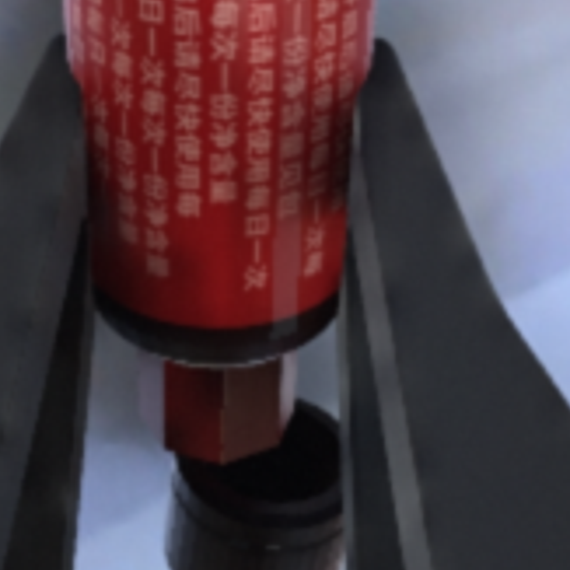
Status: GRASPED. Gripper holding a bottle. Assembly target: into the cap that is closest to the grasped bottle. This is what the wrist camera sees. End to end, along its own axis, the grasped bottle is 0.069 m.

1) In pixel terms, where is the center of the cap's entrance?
[271, 450]
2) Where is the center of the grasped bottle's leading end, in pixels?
[216, 410]
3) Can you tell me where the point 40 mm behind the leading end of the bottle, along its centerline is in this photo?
[219, 47]
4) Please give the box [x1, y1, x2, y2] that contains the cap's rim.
[199, 400, 343, 504]
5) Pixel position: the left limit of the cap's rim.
[199, 436]
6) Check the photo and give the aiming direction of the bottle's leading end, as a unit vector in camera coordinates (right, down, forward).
[0.01, 0.79, 0.62]
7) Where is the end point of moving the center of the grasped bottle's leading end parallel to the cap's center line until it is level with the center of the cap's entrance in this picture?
[209, 455]
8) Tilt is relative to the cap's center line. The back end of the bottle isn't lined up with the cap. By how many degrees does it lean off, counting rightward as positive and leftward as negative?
-7°
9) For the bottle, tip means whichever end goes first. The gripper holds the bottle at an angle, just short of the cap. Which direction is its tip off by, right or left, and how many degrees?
Right, 7 degrees
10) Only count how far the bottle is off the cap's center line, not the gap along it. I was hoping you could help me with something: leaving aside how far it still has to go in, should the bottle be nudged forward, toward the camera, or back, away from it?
back
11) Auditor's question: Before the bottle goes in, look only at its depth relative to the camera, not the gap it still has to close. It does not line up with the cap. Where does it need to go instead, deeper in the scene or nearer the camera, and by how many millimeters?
Deeper in the scene, 2.5 mm
